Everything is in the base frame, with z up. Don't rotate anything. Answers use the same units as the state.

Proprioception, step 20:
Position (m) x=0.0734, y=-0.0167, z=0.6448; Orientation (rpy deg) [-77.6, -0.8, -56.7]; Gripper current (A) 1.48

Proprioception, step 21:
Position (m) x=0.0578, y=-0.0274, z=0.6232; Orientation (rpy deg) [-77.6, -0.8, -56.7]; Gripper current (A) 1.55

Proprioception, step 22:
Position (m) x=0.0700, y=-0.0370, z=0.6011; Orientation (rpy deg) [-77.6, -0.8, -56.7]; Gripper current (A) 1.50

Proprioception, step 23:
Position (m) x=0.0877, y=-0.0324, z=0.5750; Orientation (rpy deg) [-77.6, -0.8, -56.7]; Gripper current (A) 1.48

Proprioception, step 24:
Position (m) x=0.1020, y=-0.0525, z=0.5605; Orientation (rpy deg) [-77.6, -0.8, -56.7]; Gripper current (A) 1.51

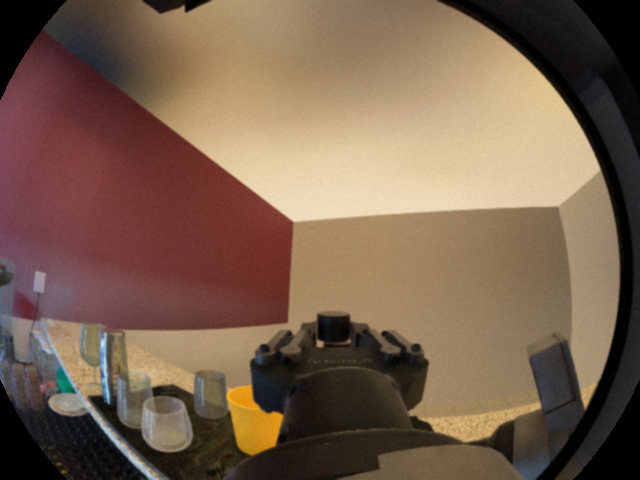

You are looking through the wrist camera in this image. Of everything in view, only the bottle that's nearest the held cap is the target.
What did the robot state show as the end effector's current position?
x=0.1020, y=-0.0525, z=0.5605
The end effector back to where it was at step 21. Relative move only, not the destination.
x=-0.0442, y=0.0251, z=0.0627
